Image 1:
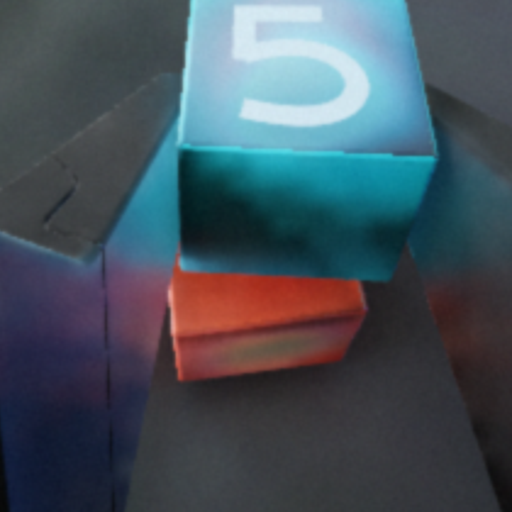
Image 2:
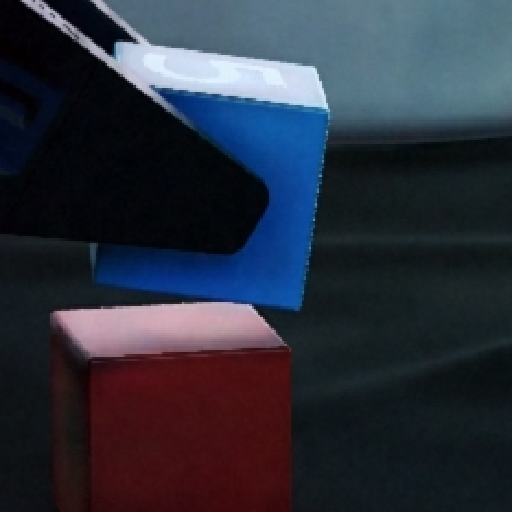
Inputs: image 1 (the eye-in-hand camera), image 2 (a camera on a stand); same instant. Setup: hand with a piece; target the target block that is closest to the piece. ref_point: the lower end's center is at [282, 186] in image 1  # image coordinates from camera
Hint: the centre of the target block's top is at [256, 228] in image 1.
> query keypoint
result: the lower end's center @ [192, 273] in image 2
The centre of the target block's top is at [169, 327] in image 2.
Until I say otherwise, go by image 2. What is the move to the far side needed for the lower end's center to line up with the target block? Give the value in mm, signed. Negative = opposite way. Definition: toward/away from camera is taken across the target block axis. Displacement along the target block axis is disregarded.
3
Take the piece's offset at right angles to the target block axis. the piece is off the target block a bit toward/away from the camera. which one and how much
toward, 3 mm
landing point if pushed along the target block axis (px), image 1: [278, 210]
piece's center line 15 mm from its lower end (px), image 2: [206, 173]
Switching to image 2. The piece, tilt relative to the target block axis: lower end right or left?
left
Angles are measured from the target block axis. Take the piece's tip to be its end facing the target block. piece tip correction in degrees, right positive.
8
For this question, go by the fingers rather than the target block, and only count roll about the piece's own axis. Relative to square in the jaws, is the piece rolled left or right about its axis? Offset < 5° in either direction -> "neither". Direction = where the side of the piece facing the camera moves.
neither
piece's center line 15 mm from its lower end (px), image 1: [291, 127]
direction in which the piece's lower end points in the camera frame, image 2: [-0.16, 0.95, 0.25]
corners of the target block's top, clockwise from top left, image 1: [157, 154], [328, 136], [370, 313], [171, 338]
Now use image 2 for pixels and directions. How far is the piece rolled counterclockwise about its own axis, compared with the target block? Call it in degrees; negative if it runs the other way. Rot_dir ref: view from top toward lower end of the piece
-9
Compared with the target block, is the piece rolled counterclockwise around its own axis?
no
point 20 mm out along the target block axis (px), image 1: [264, 172]
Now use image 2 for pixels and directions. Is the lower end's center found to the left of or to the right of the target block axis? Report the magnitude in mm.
right, 3 mm
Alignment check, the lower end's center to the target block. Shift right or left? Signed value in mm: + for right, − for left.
-3
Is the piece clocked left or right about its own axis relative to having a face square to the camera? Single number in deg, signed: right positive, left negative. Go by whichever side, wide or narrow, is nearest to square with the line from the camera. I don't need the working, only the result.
4
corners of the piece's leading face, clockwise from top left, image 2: [87, 235], [287, 261], [300, 312], [92, 286]
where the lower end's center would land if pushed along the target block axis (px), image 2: [192, 333]
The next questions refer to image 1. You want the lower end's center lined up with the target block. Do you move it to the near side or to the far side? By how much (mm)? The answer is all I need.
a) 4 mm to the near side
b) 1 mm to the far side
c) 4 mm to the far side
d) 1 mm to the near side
a
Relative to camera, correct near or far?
Near
